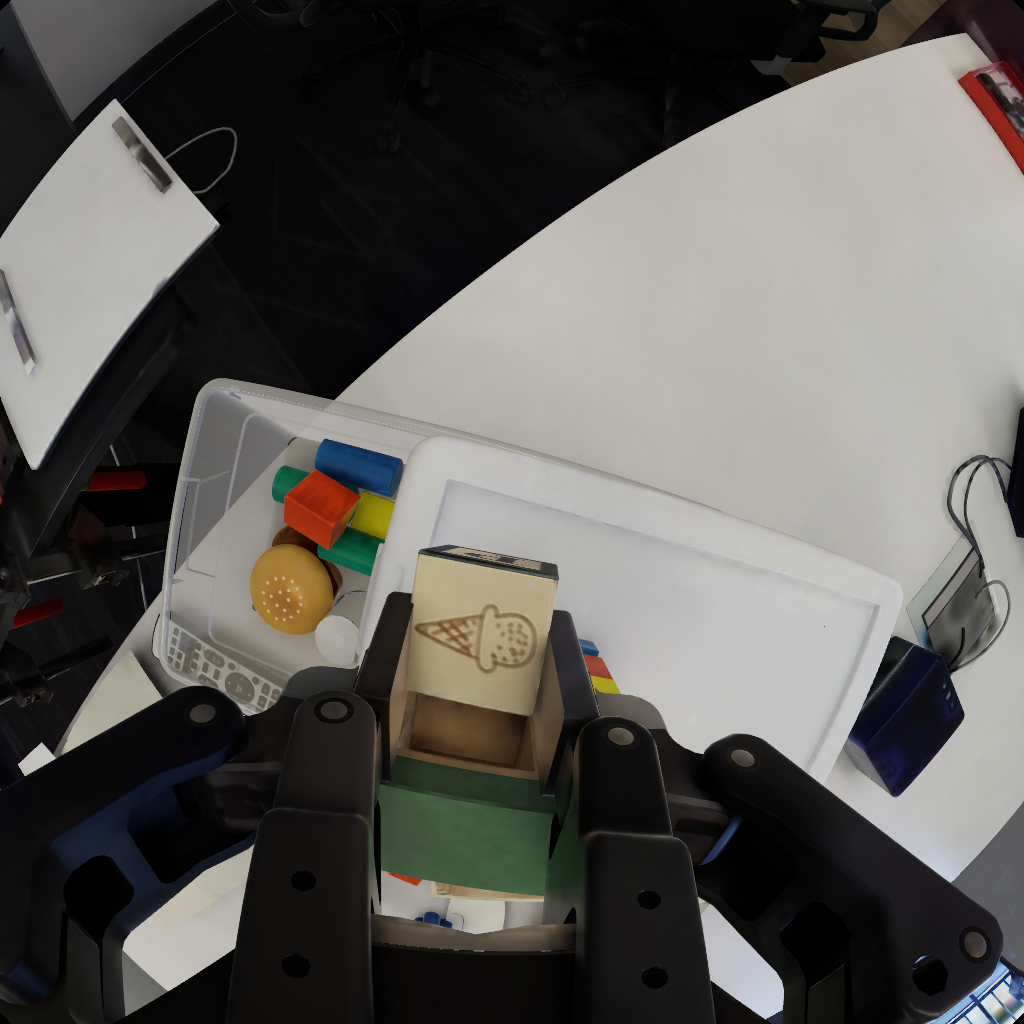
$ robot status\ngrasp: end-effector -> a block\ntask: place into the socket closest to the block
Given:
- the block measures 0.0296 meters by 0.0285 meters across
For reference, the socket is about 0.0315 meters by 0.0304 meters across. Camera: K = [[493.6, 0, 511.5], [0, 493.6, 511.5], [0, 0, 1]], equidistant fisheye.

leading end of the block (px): (474, 684)
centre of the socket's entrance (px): (469, 728)
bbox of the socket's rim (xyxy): [395, 691, 534, 772]
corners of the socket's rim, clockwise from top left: (418, 691), (529, 712), (534, 772), (395, 746)
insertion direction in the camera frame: [-0.19, 0.98, 0.07]
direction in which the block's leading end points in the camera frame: [-0.18, 0.98, -0.01]
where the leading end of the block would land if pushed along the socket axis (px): (465, 730)
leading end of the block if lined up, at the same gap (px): (478, 682)

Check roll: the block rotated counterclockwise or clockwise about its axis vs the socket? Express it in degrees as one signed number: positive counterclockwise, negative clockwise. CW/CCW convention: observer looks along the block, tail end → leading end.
-7

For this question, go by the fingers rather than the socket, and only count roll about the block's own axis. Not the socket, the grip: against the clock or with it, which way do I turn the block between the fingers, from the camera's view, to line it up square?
against

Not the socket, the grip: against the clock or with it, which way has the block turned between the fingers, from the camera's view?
with

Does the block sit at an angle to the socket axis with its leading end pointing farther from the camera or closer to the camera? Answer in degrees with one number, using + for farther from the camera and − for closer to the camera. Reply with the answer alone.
-5

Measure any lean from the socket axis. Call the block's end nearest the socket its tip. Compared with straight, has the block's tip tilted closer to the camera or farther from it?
Closer to the camera.

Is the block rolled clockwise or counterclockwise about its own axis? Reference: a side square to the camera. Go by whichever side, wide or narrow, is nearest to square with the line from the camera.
clockwise

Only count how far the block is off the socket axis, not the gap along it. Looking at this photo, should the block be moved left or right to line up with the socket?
It should be moved right.

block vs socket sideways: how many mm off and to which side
1 mm, left
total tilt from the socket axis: 5°
